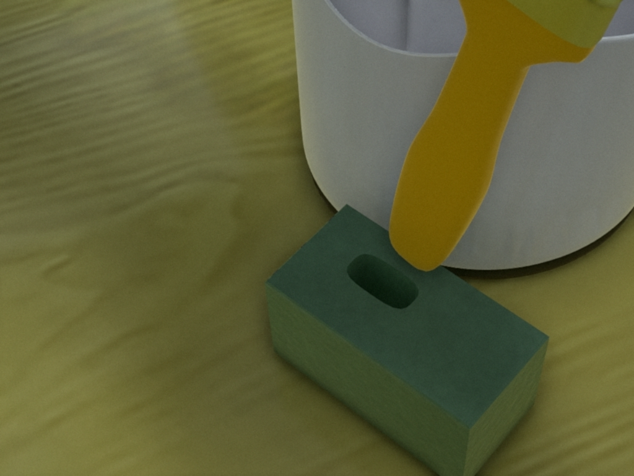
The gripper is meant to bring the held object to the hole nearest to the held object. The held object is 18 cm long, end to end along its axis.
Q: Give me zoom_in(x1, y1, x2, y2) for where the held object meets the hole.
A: zoom_in(270, 40, 570, 340)
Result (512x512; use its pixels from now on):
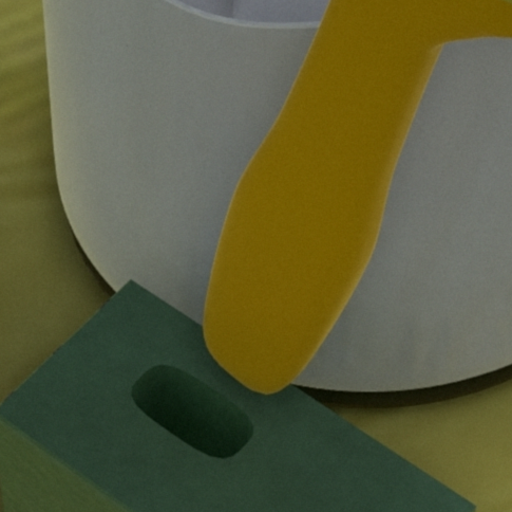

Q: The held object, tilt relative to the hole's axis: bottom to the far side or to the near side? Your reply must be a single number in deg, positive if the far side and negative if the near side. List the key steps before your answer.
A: Bottom at [241, 369]
50 mm back along its center line: [308, 210]
If it were straight, that would be at [250, 172]
The difference has a component of 31.8 px to the near side
At about 5.3 px/mm, that's 31.8 / 5.3 = 6.0 mm
Its top leans asin(6.0 / 50) = 7° that way, so its bottom points to the far side
So: 7

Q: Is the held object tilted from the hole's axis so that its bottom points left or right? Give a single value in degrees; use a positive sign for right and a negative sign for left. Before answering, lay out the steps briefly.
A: Bottom at [241, 369]
50 mm back along its center line: [308, 210]
If it were straight, that would be at [250, 172]
The difference has a component of 58.2 px right
At about 6.91 px/mm, that's 58.2 / 6.91 = 8.4 mm
Its top leans asin(8.4 / 50) = 10° that way, so its bottom points left
So: -10

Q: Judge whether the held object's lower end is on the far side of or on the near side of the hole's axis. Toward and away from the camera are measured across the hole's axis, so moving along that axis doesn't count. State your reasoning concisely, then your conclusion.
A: Bottom at [241, 369], hole at [191, 410]
Gap along the axis ≈ 7.3 mm
Pushed straight in, it lands at [240, 393]
Its miss has a component of 18.3 px to the far side
Scale that way ≈ 4.93 px/mm
Offset = 18.3 / 4.93 = 3.7 mm
So: Far side

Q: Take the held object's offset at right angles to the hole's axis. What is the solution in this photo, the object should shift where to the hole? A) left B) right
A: A

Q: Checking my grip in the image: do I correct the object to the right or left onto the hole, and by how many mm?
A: Left, 8.1 mm

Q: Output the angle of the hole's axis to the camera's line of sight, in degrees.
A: 34 degrees

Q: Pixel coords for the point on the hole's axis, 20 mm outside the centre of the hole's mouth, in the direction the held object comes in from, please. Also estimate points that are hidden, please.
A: [192, 341]

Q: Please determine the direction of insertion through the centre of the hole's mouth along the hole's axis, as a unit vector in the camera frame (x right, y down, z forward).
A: [0.04, 0.59, 0.81]

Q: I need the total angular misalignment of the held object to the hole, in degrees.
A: 12 degrees
